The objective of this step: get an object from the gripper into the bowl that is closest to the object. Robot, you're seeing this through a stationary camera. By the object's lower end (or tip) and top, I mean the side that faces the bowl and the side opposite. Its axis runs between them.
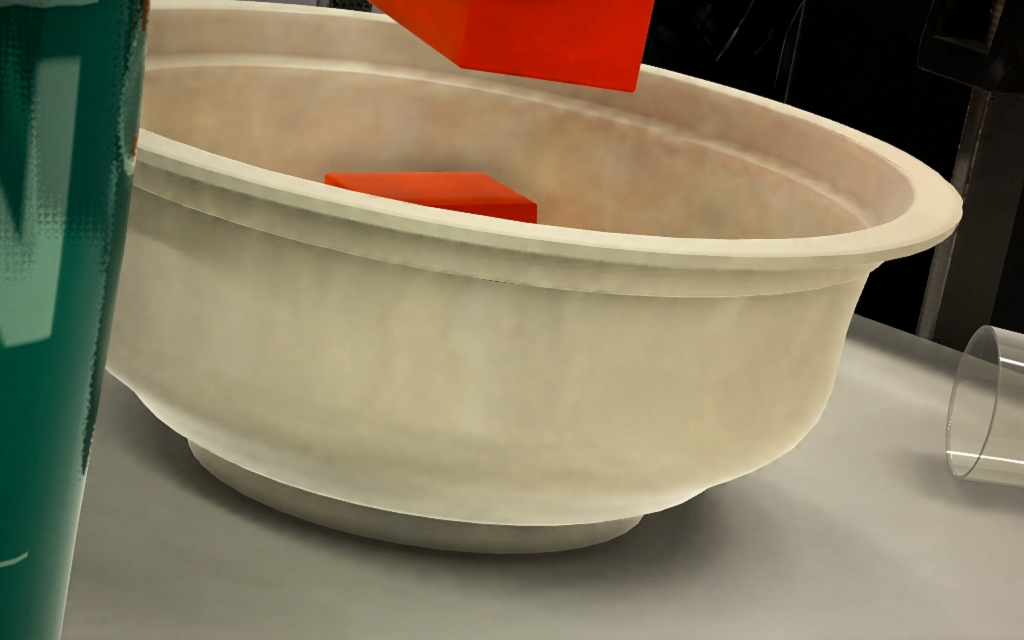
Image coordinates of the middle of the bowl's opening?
[476, 111]

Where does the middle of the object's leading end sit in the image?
[488, 42]

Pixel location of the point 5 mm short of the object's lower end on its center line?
[494, 12]

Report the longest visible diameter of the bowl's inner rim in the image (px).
891

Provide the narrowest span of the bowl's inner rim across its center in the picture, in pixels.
174

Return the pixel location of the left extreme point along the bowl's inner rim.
[38, 37]

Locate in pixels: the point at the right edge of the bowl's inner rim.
[910, 184]

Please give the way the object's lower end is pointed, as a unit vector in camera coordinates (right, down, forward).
[-0.20, 0.95, 0.24]

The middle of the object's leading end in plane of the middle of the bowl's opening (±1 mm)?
no

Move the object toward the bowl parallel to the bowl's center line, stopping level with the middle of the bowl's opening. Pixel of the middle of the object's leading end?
[479, 95]

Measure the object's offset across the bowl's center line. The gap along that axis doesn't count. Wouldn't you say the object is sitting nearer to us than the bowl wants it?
No

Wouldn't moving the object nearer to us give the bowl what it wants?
Yes

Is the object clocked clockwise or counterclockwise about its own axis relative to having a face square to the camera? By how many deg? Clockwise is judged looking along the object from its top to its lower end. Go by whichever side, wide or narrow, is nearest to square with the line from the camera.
20° counterclockwise

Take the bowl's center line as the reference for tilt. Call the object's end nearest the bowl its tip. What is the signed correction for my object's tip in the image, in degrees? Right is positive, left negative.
2°

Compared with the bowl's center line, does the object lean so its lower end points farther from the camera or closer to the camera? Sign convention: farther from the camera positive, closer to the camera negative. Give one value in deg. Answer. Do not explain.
-1
